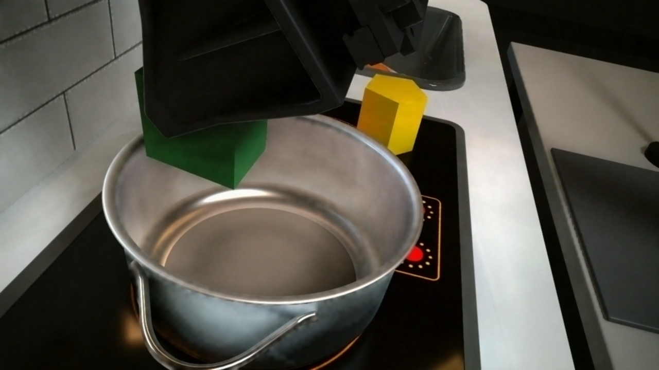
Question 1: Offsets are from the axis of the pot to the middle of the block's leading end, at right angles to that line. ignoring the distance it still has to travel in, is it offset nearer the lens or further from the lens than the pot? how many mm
further from the lens, 11.1 mm
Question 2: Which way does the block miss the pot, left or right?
left
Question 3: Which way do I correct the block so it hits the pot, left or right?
right
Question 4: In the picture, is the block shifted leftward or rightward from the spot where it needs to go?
It's shifted leftward.
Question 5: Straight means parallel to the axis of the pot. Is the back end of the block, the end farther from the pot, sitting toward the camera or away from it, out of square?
Toward the camera
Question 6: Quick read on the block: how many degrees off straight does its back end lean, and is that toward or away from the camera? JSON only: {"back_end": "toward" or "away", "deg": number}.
{"back_end": "toward", "deg": 7}
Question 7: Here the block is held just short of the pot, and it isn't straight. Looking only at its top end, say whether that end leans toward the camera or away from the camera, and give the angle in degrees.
Toward the camera, 7°
